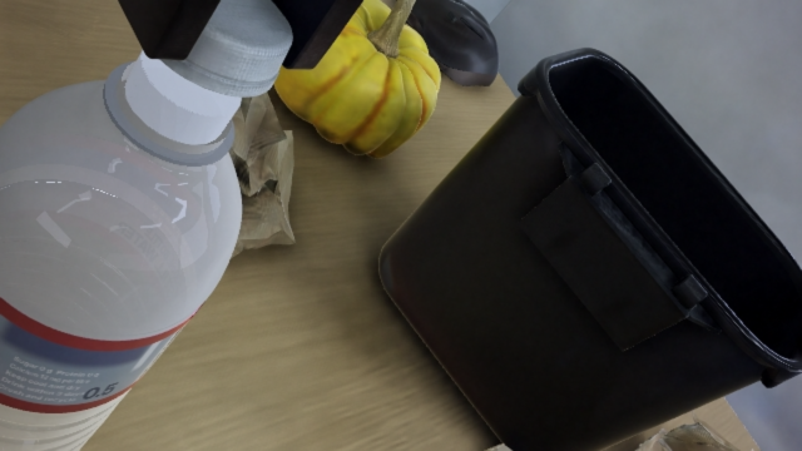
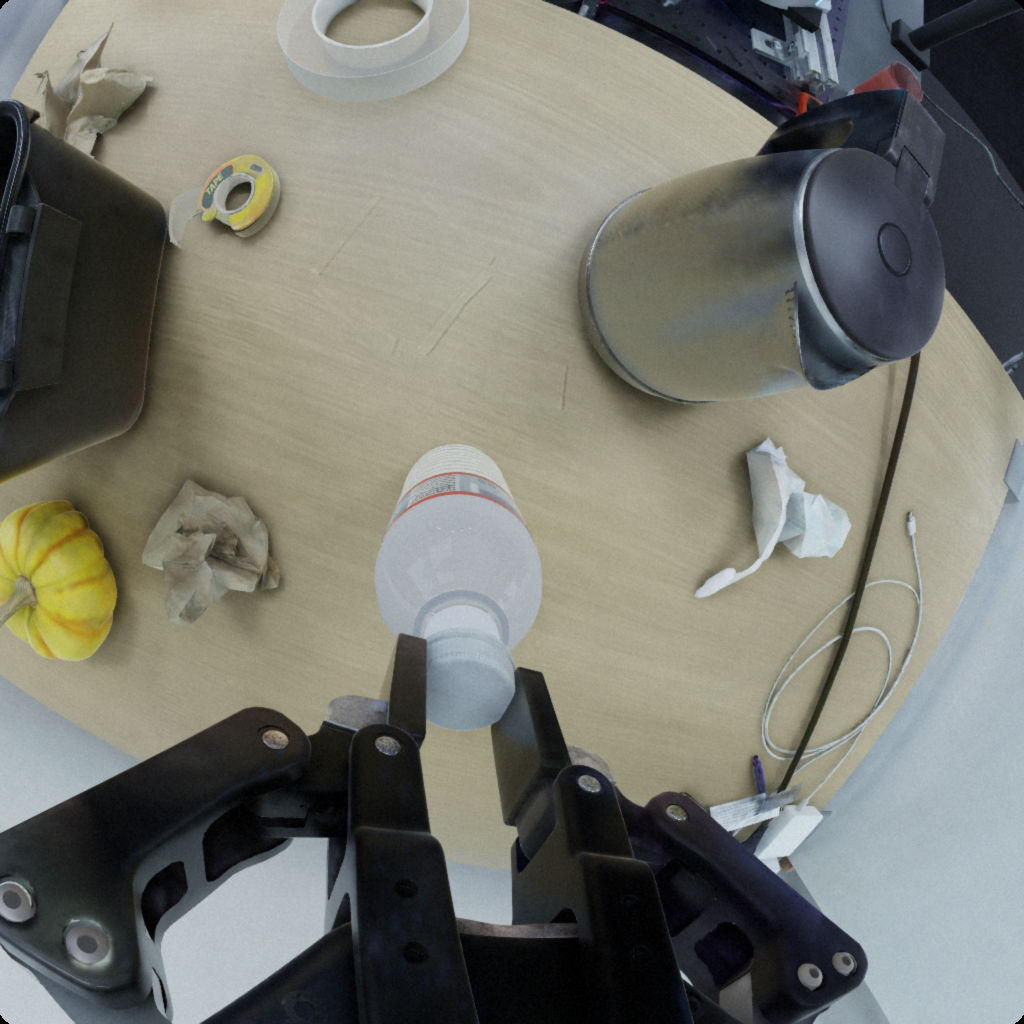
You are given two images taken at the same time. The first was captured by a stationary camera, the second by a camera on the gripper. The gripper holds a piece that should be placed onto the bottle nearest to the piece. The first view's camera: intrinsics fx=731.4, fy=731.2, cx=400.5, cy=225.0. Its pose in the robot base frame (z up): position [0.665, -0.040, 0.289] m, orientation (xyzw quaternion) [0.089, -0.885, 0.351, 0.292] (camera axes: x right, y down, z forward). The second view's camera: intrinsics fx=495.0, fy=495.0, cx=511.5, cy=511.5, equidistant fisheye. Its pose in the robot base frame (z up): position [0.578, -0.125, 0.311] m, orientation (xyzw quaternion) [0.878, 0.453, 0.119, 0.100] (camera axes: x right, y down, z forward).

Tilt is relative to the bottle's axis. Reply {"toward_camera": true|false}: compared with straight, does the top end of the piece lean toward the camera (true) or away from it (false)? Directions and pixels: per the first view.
{"toward_camera": false}
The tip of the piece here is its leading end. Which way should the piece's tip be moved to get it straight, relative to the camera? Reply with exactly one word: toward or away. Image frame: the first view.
away
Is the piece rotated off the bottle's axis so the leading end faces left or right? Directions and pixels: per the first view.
right
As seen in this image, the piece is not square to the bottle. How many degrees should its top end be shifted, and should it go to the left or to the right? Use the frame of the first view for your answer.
5 degrees, to the right
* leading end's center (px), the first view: (210, 51)
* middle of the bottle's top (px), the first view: (193, 76)
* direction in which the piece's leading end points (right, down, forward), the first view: [-0.52, 0.66, 0.55]
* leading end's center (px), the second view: (462, 668)
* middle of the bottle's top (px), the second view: (462, 654)
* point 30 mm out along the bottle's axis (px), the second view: (466, 722)
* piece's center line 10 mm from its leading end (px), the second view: (462, 693)
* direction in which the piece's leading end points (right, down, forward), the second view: [-0.08, -0.39, 0.92]
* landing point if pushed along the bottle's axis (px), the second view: (461, 653)
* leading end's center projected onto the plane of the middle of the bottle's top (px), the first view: (195, 76)
